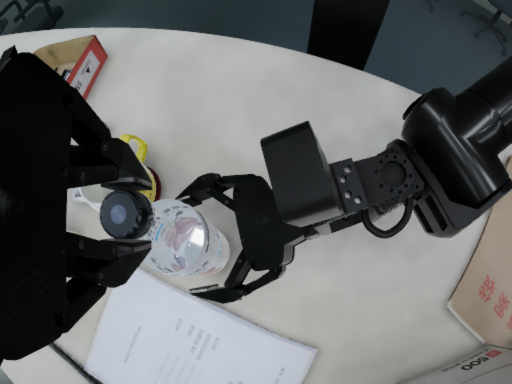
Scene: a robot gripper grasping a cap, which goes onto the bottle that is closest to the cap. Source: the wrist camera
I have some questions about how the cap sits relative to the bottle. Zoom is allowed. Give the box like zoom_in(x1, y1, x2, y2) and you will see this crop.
zoom_in(90, 180, 190, 280)
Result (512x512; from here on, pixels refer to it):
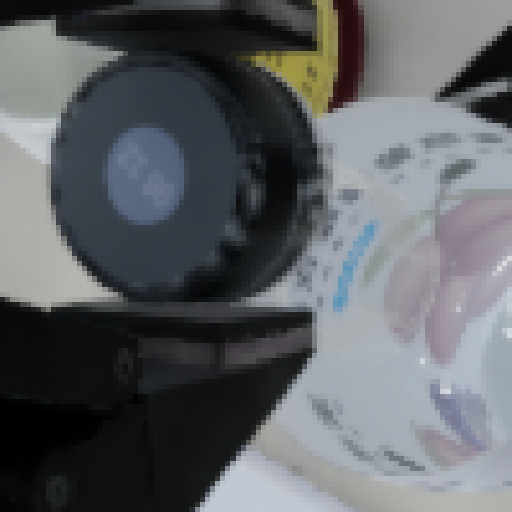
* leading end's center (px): (223, 179)
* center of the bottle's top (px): (302, 243)
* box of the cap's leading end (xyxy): [122, 57, 332, 302]
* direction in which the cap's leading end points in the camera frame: [0.02, 0.11, 0.99]
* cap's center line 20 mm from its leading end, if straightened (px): (146, 141)
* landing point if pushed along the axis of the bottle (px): (274, 204)

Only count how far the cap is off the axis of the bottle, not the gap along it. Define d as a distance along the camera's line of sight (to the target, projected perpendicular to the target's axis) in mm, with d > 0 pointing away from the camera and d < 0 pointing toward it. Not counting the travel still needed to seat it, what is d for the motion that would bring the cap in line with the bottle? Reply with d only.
-6

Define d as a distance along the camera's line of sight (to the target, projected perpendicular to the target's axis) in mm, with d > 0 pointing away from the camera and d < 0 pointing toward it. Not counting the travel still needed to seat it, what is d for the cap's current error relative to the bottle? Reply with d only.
6

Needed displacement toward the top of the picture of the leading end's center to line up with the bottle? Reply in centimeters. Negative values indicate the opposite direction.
-0.3

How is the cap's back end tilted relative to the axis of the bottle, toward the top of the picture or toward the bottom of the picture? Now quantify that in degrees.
down, 10°
